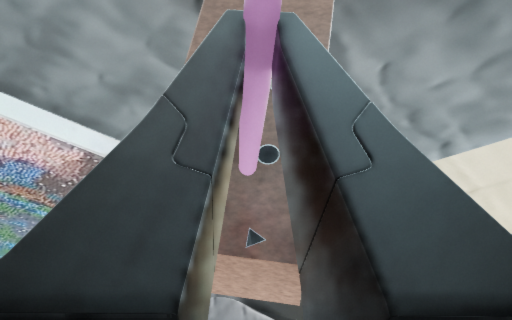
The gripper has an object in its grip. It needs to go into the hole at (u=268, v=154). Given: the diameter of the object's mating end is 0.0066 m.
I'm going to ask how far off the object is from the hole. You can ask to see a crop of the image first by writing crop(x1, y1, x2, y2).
crop(190, 110, 360, 280)
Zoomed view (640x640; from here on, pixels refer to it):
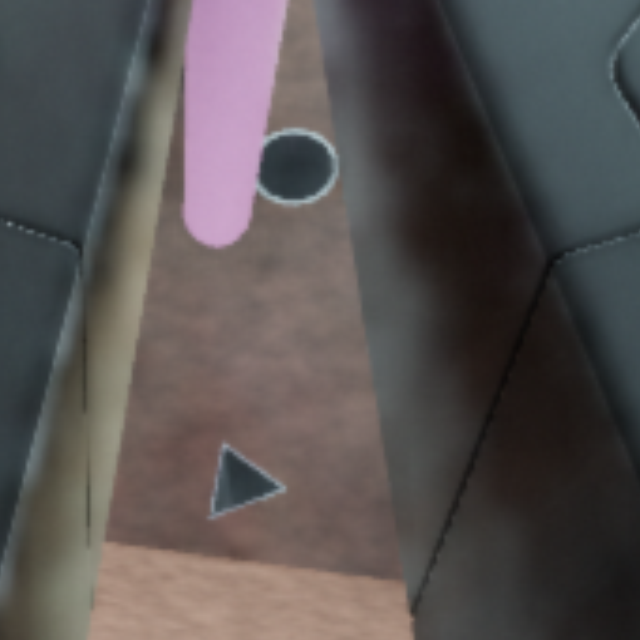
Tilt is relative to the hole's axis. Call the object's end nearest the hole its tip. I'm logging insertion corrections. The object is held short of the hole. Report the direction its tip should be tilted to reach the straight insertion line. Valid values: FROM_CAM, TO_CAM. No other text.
TO_CAM
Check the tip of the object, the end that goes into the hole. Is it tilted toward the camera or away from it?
Away from it
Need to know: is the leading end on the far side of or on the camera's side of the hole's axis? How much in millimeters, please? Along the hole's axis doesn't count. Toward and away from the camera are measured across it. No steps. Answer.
camera's side, 12.7 mm
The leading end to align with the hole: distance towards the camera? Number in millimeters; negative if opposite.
-12.7
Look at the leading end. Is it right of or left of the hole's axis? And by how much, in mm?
left, 7.0 mm
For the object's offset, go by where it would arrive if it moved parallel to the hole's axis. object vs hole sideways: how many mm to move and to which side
7.0 mm, right
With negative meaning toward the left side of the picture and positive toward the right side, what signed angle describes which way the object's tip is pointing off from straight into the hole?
-6°
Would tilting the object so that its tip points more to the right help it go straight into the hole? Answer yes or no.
yes
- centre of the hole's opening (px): [293, 166]
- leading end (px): [216, 220]
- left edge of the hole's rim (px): [253, 169]
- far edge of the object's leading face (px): [214, 191]
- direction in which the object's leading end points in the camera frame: [-0.06, 0.49, 0.87]
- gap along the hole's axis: 12.9 mm
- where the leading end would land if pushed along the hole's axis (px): [225, 296]
